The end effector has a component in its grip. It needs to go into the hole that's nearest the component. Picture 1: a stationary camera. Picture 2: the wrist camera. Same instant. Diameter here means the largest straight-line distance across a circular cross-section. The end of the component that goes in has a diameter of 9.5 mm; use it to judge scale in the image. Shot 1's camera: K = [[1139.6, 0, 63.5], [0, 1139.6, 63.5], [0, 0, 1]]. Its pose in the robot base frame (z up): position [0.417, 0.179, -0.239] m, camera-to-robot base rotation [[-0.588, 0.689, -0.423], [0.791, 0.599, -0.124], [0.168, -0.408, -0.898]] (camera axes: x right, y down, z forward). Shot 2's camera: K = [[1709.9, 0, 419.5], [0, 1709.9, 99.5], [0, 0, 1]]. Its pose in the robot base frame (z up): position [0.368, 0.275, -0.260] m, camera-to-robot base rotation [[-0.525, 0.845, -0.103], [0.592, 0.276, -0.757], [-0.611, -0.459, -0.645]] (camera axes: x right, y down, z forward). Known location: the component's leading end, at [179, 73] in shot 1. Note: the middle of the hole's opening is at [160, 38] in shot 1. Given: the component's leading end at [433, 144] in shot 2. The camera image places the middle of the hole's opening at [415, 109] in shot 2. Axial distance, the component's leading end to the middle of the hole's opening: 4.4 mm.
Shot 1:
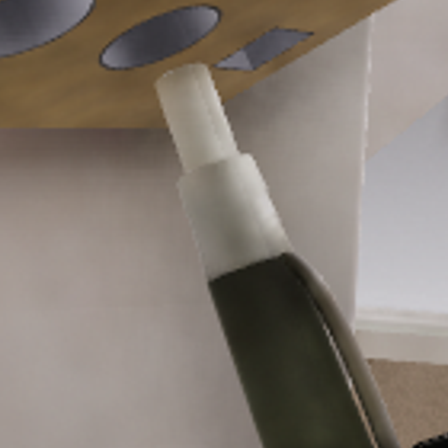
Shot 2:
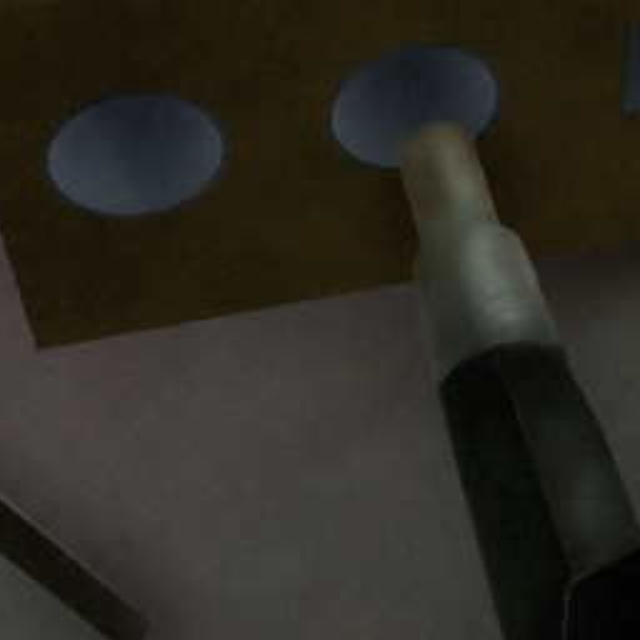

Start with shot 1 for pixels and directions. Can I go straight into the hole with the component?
No. Tilt the component's rear end 2.5° right and 3.2° closer to the camera, pivoting on its leading end. Then guide it straight in.
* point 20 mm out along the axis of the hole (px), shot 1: [230, 203]
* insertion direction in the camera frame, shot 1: [-0.34, -0.88, 0.34]
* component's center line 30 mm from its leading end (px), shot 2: [538, 473]
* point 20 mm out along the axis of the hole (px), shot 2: [471, 298]
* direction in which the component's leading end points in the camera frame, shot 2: [-0.23, -0.73, 0.64]
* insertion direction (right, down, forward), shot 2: [-0.21, -0.69, 0.69]
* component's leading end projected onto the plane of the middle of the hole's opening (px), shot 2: [421, 106]
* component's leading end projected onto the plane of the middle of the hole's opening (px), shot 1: [164, 38]
